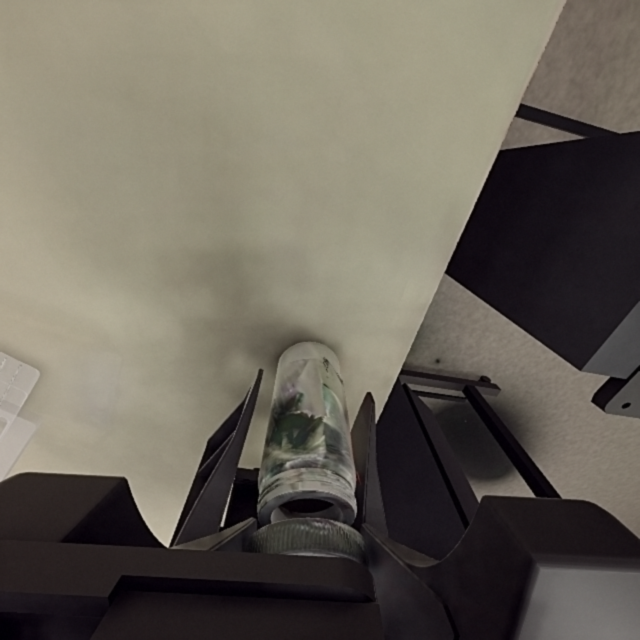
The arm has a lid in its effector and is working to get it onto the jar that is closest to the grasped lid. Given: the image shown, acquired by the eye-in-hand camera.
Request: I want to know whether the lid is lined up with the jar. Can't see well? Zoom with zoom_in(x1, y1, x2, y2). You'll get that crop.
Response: zoom_in(210, 420, 390, 600)
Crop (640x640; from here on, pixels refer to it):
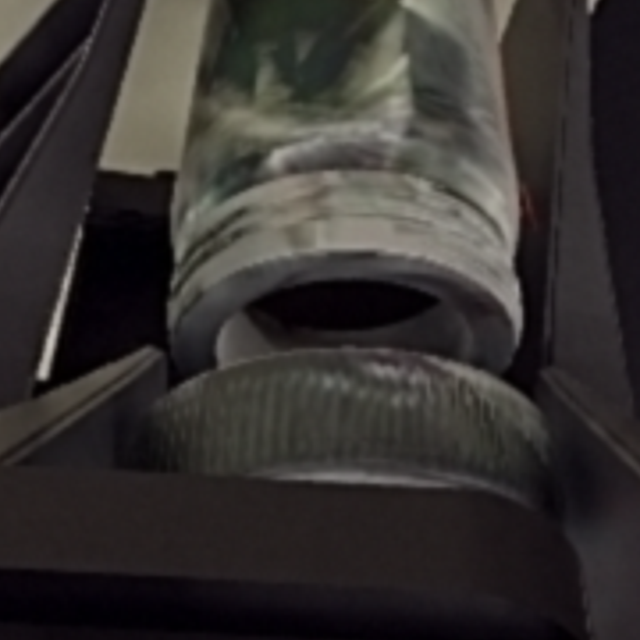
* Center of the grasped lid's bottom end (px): [343, 453]
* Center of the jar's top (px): [345, 351]
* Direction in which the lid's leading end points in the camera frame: [-0.02, -0.49, 0.87]
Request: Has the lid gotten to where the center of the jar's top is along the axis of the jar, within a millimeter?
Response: No
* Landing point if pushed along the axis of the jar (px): [344, 375]
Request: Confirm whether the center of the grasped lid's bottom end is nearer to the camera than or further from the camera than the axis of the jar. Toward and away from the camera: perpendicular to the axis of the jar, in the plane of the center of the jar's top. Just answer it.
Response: Further
